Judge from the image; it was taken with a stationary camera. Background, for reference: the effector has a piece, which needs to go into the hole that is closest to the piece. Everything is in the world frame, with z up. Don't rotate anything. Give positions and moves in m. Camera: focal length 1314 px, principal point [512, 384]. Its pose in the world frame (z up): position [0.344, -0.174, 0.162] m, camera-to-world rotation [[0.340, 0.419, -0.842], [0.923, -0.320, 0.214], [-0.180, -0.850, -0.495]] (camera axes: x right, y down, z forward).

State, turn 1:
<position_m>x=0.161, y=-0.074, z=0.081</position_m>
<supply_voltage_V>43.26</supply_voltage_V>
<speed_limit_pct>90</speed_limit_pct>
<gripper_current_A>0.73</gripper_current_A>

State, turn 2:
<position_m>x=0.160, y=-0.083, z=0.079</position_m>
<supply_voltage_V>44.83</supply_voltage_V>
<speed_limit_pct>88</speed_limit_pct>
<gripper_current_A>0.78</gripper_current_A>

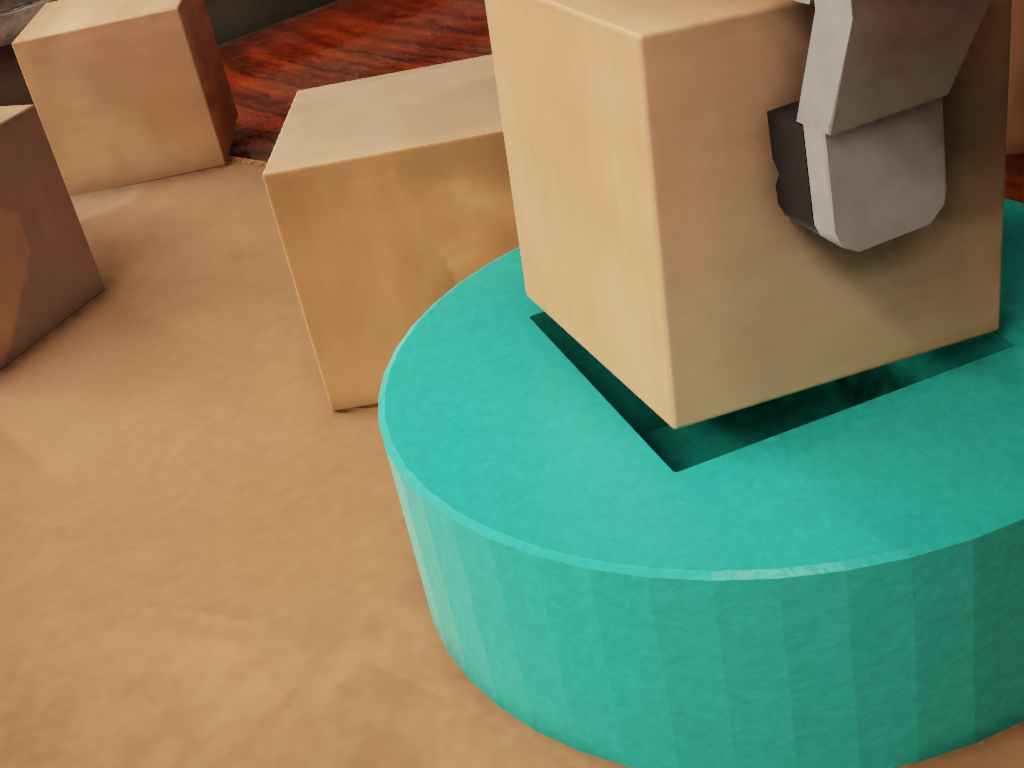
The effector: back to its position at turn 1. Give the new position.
x=0.161, y=-0.074, z=0.081
